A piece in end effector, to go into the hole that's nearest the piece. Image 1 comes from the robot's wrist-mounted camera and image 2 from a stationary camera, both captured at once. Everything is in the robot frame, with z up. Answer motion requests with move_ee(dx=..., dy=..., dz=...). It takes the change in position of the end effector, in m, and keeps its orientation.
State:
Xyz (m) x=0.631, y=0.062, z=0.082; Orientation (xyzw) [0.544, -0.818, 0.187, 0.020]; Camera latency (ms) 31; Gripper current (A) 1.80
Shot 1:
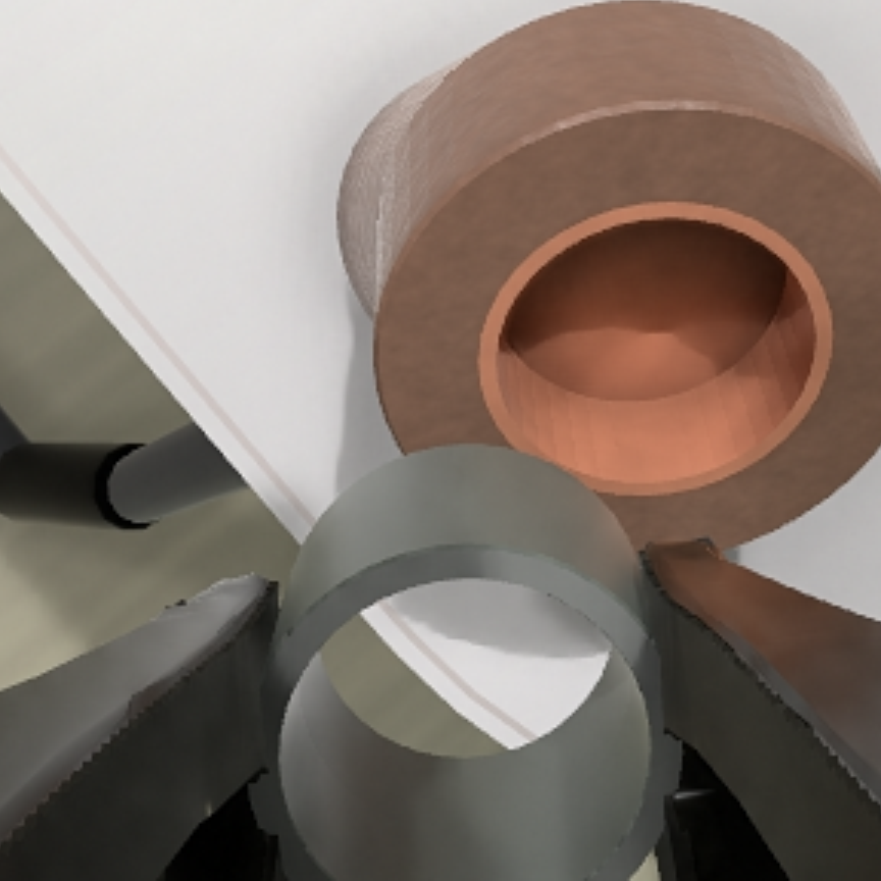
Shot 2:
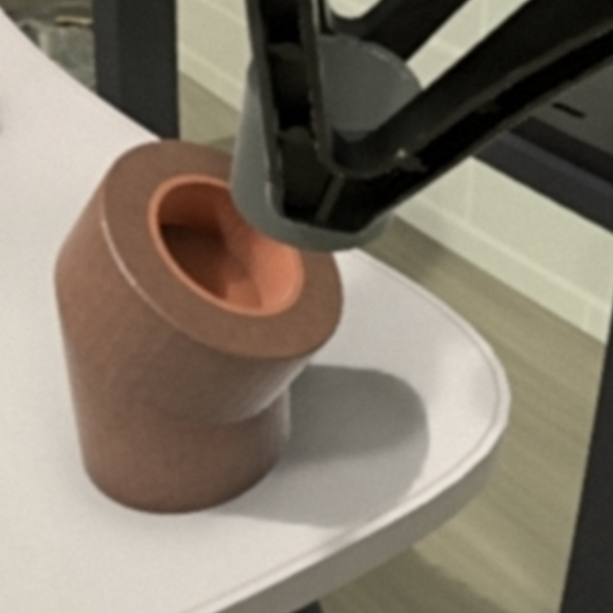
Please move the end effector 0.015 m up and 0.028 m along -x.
move_ee(dx=-0.028, dy=0.000, dz=0.015)
